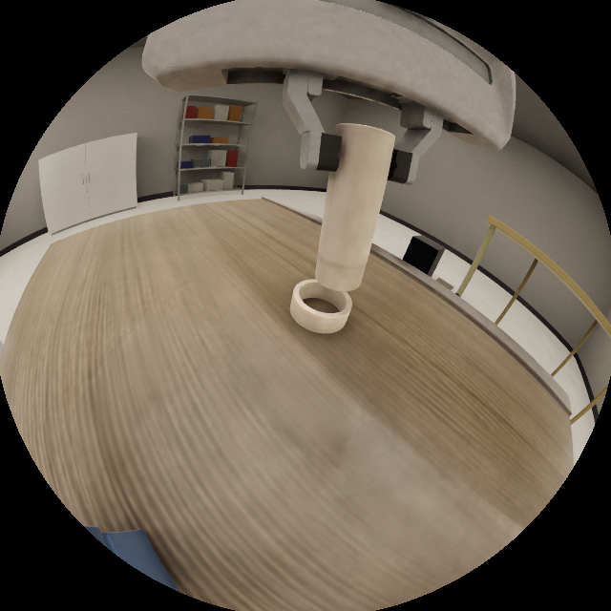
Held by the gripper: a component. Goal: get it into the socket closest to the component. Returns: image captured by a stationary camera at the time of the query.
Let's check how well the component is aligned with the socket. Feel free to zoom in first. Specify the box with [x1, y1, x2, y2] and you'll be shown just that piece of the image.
[230, 70, 510, 350]
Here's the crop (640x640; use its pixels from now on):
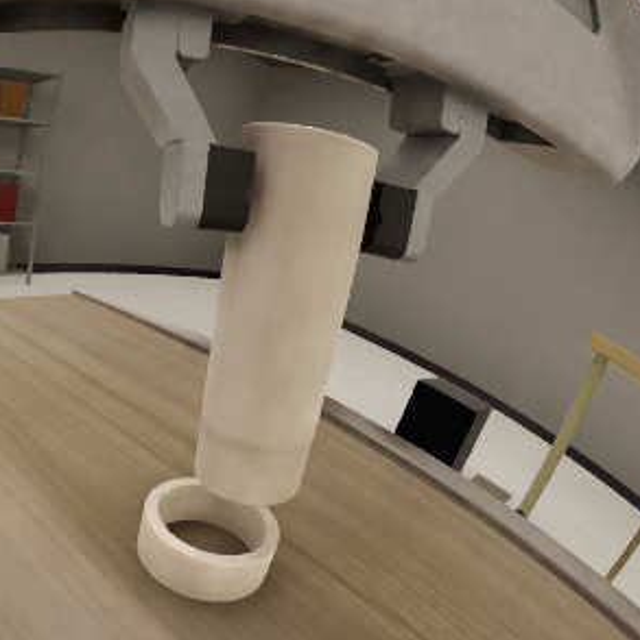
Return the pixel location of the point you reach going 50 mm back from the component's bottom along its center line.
(282, 297)
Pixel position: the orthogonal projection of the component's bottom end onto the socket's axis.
(226, 473)
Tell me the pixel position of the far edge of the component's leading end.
(253, 450)
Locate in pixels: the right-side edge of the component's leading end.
(299, 488)
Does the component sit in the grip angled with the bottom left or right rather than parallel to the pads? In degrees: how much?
Left, 0.8°
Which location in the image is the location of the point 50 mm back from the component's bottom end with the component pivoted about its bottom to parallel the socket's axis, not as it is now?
(301, 300)
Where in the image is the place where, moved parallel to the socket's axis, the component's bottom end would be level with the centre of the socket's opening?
(232, 518)
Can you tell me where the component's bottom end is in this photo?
(246, 475)
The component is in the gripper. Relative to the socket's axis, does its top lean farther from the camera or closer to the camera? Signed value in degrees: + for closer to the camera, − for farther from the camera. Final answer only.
+3.1
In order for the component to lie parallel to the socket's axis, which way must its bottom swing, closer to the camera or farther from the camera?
Closer
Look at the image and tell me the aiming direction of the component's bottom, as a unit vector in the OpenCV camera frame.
[-0.10, 0.76, 0.64]
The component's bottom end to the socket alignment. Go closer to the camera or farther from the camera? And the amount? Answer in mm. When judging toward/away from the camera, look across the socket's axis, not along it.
Closer, 2.1 mm
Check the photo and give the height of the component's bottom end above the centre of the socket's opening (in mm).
15.1 mm
